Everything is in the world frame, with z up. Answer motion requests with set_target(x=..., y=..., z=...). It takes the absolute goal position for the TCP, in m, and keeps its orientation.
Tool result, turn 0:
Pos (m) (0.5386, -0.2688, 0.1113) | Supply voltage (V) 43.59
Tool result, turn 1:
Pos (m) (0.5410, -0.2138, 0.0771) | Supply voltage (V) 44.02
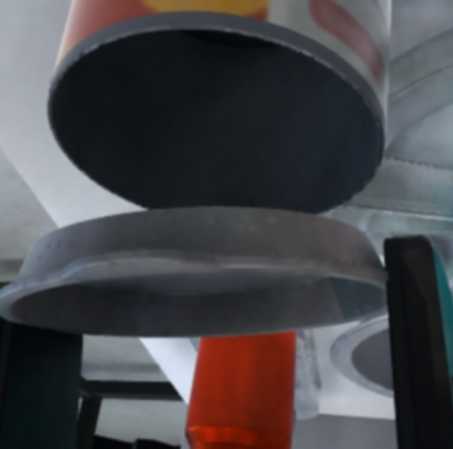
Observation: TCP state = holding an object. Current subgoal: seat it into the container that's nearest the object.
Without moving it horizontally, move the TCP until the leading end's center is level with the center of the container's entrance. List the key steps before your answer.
Now at (0.5410, -0.2138, 0.0771)
Move by (0.0000, 0.0000, -0.0245)
x: 0.5410 + 0.0000 = 0.5410
y: -0.2138 + 0.0000 = -0.2138
z: 0.0771 - 0.0245 = 0.0526
=> set_target(x=0.5410, y=-0.2138, z=0.0526)
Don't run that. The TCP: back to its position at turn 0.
set_target(x=0.5386, y=-0.2688, z=0.1113)
